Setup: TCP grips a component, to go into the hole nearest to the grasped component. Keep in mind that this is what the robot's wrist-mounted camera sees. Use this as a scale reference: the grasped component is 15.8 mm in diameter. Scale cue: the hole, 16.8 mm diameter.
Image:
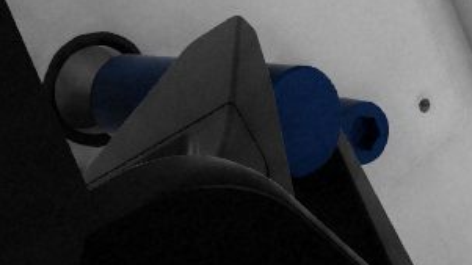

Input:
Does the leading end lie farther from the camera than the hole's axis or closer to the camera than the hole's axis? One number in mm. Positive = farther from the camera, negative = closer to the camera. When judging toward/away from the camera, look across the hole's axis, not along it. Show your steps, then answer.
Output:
Leading end at (126, 96), hole at (97, 90)
Gap along the axis ≈ 4.9 mm
Pushed straight in, it lands at (116, 93)
Its miss has a component of 18.7 px farther from the camera
Scale that way ≈ 4.87 px/mm
Offset = 18.7 / 4.87 = 3.8 mm
Final answer: 3.8
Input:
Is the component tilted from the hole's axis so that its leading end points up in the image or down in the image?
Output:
down
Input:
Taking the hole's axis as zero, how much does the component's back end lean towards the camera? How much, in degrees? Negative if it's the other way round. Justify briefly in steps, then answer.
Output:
Leading end at (126, 96)
30 mm back along its center line: (222, 109)
If it were straight, that would be at (201, 115)
The difference has a component of 20.0 px farther from the camera
At about 5.52 px/mm, that's 20.0 / 5.52 = 3.6 mm
Its back end leans asin(3.6 / 30) = 7° that way, so its leading end points closer to the camera
Final answer: -7
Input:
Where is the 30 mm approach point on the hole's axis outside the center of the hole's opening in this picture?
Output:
(166, 108)
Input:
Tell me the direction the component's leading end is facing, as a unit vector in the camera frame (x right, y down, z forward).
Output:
[-0.59, 0.00, 0.81]
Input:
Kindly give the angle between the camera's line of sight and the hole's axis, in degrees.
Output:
22 degrees
